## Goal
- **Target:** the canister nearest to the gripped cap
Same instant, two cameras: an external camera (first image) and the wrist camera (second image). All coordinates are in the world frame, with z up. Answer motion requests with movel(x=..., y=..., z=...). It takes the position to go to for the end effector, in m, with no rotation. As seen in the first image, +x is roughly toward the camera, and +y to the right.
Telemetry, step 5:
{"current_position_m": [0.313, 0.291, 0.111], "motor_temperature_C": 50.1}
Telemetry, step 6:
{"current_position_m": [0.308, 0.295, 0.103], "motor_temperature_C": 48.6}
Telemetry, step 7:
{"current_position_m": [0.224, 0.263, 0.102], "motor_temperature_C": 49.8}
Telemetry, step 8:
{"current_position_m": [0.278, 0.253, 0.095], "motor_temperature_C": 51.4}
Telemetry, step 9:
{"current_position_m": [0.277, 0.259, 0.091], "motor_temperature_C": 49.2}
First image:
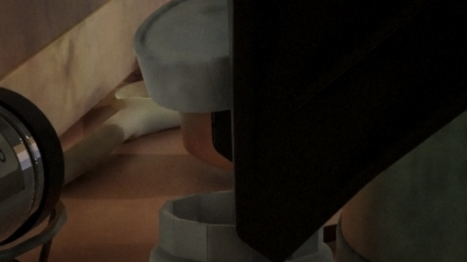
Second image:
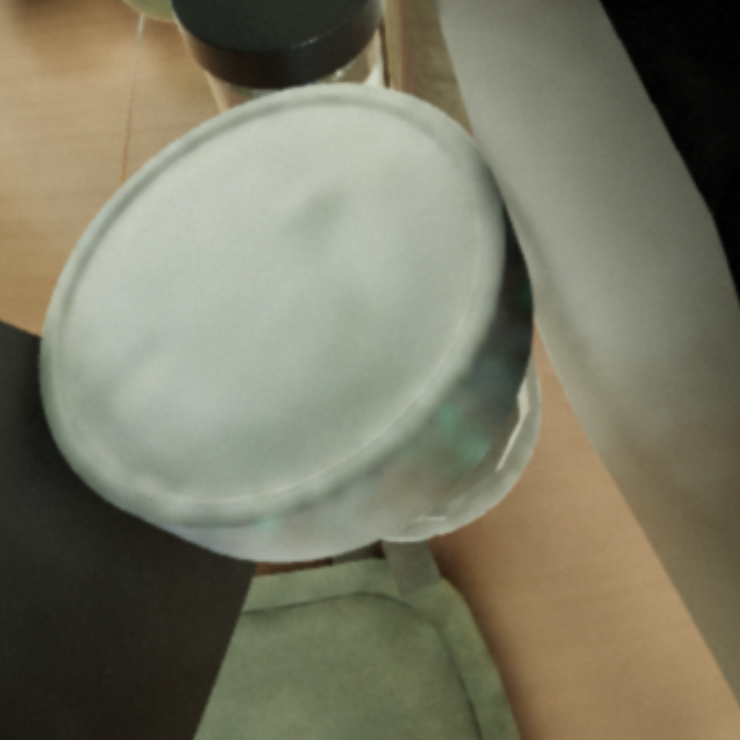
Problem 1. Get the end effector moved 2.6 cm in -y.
movel(x=0.277, y=0.233, z=0.091)
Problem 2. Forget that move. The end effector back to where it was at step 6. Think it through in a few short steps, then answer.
Now at [0.277, 0.259, 0.091]
Move by [0.031, 0.036, 0.012]
x: 0.277 + 0.031 = 0.308
y: 0.259 + 0.036 = 0.295
z: 0.091 + 0.012 = 0.103
Answer: movel(x=0.308, y=0.295, z=0.103)
